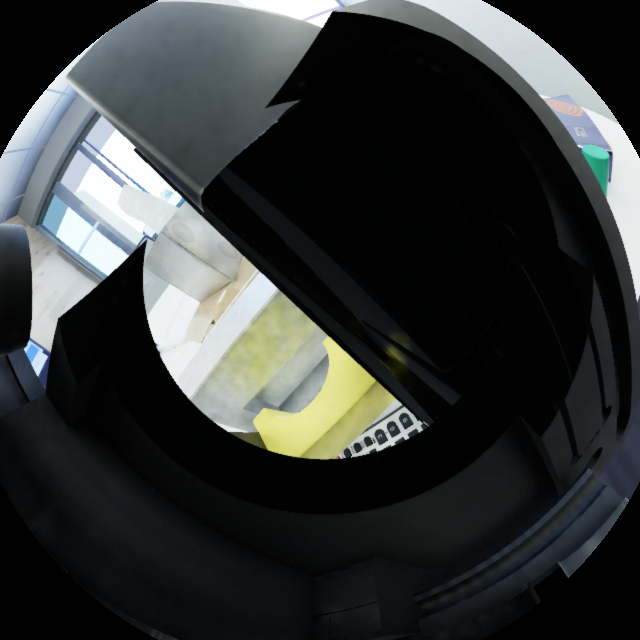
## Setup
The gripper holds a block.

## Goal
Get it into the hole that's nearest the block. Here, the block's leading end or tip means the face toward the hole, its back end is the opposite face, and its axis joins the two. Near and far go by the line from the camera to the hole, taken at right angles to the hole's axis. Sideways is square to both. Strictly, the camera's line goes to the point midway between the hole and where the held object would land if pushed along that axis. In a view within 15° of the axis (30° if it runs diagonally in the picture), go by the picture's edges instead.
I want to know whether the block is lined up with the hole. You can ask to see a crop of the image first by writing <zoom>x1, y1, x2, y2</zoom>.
<zoom>220, 240, 460, 480</zoom>
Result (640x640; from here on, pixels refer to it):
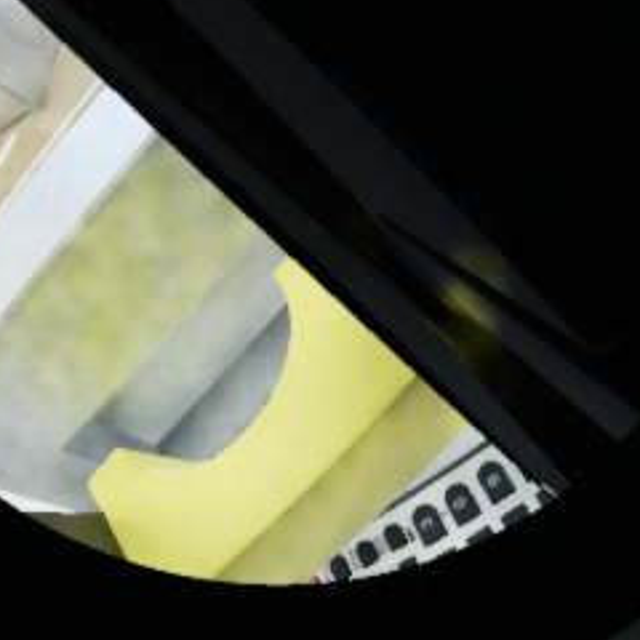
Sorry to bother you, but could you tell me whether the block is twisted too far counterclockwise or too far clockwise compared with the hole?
Counterclockwise
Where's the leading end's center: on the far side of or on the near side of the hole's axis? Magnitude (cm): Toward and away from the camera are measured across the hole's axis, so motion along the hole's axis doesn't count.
0.0 cm
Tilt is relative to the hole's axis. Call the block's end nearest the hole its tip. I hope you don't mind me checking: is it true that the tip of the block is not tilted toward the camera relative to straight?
No
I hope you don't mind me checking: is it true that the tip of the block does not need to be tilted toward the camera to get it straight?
Yes
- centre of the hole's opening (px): (227, 360)
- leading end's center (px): (243, 383)
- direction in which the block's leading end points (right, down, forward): [-0.51, -0.52, 0.69]
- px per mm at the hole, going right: 5.5
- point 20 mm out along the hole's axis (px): (282, 434)
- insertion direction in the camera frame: [-0.48, -0.45, 0.75]
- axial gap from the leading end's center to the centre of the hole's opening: 0.7 cm
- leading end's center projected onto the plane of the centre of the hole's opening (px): (226, 360)
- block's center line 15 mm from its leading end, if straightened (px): (286, 441)
